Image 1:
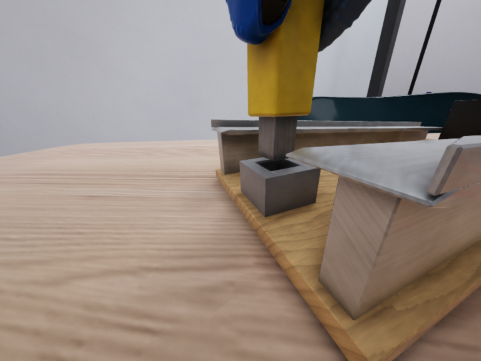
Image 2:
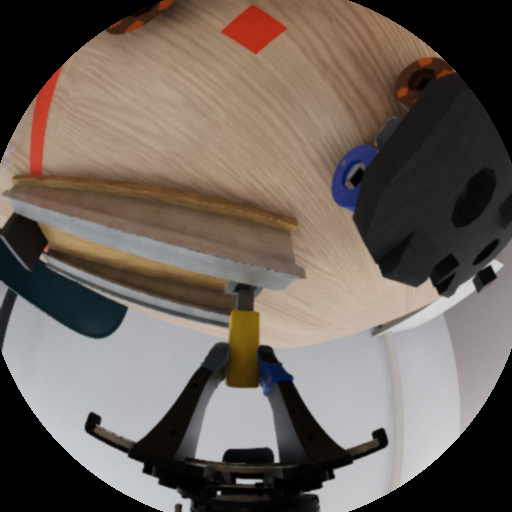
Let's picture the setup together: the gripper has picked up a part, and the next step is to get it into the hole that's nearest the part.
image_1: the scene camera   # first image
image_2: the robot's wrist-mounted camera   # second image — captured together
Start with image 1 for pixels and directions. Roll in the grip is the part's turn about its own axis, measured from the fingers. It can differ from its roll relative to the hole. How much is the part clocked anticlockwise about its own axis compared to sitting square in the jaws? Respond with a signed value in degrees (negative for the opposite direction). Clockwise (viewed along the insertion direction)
-5
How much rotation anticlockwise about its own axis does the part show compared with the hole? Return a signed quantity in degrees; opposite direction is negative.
7
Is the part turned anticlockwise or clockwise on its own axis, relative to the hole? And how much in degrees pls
7° anticlockwise
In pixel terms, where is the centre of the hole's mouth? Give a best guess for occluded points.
(276,163)
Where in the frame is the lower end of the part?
(275,157)
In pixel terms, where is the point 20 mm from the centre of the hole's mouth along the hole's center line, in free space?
(278,119)
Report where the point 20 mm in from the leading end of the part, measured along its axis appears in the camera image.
(277,112)
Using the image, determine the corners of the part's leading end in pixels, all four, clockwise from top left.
(259,156), (277,153), (292,158), (273,161)
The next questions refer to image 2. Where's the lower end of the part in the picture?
(245,292)
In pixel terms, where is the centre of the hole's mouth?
(244,288)
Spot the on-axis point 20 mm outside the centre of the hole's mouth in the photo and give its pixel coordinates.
(244,312)
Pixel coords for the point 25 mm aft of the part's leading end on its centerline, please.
(243,322)
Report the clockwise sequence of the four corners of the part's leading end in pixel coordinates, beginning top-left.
(239,288), (253,290), (250,296), (237,294)
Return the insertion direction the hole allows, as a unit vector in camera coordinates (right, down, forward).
[0.00, -0.79, 0.61]
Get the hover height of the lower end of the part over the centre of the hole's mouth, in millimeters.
3.1
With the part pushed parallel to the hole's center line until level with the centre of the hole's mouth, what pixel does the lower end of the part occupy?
(245,289)
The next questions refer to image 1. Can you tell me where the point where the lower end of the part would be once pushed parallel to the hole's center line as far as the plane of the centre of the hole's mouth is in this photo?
(275,163)
